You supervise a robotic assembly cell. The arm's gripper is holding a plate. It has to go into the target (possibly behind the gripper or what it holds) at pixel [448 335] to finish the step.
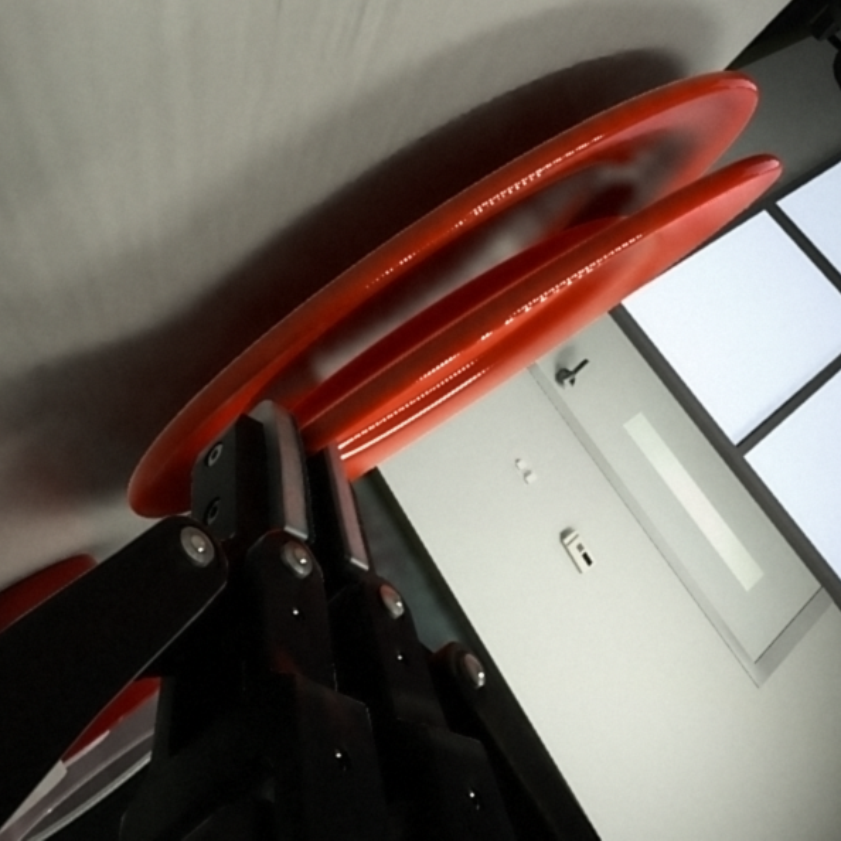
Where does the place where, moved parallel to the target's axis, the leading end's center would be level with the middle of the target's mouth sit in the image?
(429, 349)
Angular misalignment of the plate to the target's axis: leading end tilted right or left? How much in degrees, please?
0°
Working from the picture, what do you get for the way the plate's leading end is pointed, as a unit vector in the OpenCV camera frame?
[-0.53, -0.81, 0.26]
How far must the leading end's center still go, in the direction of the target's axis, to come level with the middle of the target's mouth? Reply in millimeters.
1 mm
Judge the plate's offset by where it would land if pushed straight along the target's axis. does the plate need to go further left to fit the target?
no
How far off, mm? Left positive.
9 mm
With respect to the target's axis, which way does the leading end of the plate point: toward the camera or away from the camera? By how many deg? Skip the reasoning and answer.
0°
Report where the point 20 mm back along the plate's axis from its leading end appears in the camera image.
(459, 393)
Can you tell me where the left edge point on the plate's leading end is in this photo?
(258, 467)
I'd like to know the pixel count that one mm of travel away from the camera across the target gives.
0.3
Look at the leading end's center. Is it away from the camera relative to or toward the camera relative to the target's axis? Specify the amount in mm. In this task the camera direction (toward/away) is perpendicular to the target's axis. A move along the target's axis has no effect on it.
Can't tell exactly from this view: probably between 12 mm toward and 6 mm away. A closer look or another angle would help.
